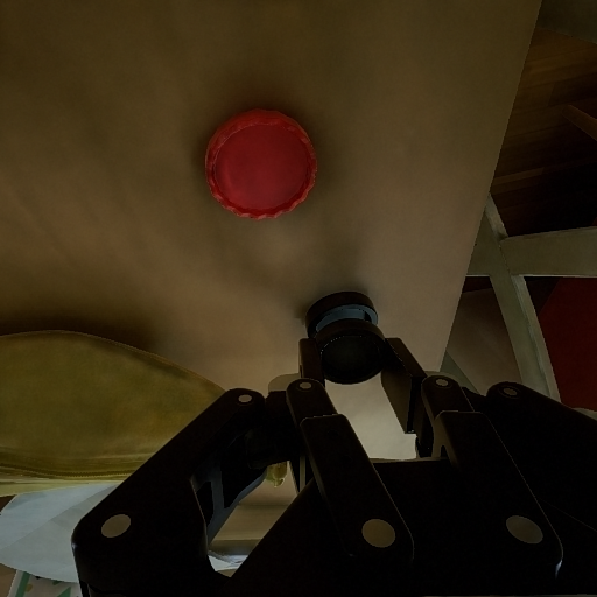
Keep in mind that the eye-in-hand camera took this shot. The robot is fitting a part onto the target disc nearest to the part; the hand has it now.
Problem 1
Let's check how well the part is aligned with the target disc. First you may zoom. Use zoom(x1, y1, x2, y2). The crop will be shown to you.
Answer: zoom(280, 260, 420, 400)
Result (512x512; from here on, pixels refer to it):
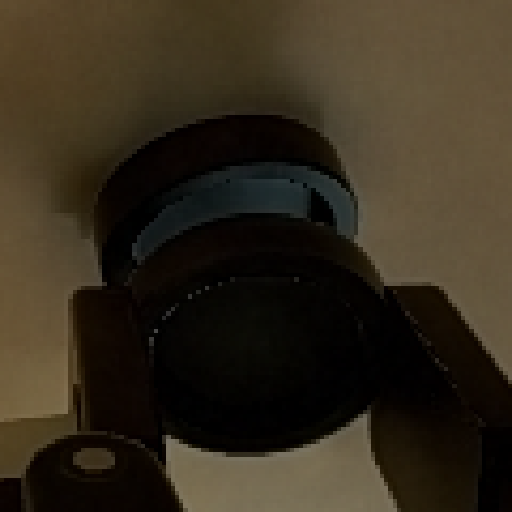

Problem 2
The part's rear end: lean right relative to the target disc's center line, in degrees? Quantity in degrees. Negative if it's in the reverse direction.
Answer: -6

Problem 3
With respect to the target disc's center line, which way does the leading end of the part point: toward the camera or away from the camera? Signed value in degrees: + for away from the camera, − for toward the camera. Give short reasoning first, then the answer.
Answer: If it were straight, the part would be seen about 57° from end-on
It's seen about 43° from end-on
Its rear end leans 57 - 43 = 14° toward the camera, so its leading end points away from the camera
Final answer: +14

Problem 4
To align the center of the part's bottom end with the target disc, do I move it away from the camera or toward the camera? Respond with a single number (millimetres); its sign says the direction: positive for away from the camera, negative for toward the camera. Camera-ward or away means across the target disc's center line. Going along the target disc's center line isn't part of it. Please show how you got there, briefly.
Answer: Leading end at [250, 316], target disc at [231, 249]
Gap along the axis ≈ 7.7 mm
Pushed straight on, it lands at [233, 264]
Its miss has a component of 15.6 px away from the camera
Scale that way ≈ 4.88 px/mm
Offset = 15.6 / 4.88 = 3.2 mm
Final answer: -3.2

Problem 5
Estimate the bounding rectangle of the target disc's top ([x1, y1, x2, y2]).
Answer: [102, 159, 360, 328]

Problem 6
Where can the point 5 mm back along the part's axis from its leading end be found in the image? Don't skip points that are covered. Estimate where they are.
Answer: [255, 346]

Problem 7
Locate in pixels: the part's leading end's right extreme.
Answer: [384, 285]

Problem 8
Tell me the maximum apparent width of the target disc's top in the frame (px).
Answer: 266 px

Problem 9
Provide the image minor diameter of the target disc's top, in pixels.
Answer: 156 px

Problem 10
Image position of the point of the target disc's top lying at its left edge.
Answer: [104, 289]

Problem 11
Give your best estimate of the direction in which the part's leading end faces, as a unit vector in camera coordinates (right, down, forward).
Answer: [-0.01, -0.58, 0.82]

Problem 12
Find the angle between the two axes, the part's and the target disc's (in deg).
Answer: 16°
